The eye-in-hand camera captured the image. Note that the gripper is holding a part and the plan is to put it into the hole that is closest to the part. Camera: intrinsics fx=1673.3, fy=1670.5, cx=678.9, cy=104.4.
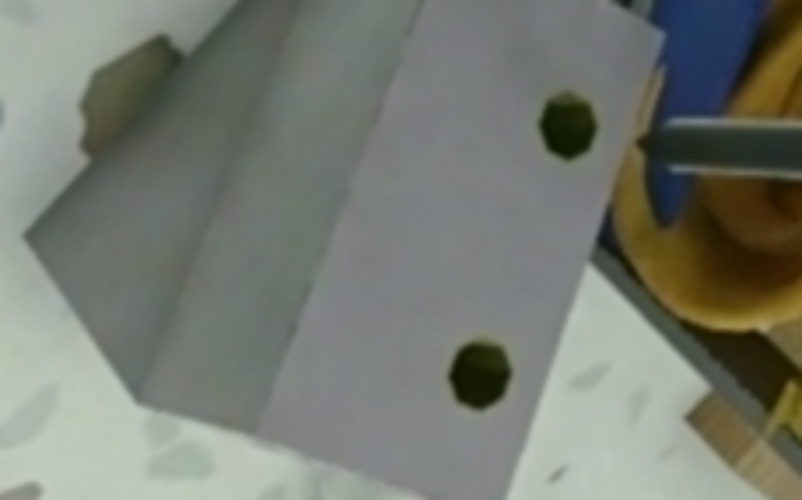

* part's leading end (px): (640, 143)
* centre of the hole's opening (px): (568, 125)
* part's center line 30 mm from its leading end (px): (793, 149)
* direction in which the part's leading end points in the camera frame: [-0.62, 0.00, 0.79]
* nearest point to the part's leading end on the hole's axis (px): (621, 122)
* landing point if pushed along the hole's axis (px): (587, 146)

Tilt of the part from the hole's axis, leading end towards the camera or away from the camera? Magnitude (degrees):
towards, 1°

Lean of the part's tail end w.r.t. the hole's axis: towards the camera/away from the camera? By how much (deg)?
away, 1°

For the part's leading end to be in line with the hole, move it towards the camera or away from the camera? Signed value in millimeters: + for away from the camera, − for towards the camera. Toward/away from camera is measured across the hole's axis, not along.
-2.8

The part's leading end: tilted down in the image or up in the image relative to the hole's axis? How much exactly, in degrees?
up, 3°
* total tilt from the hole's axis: 4°
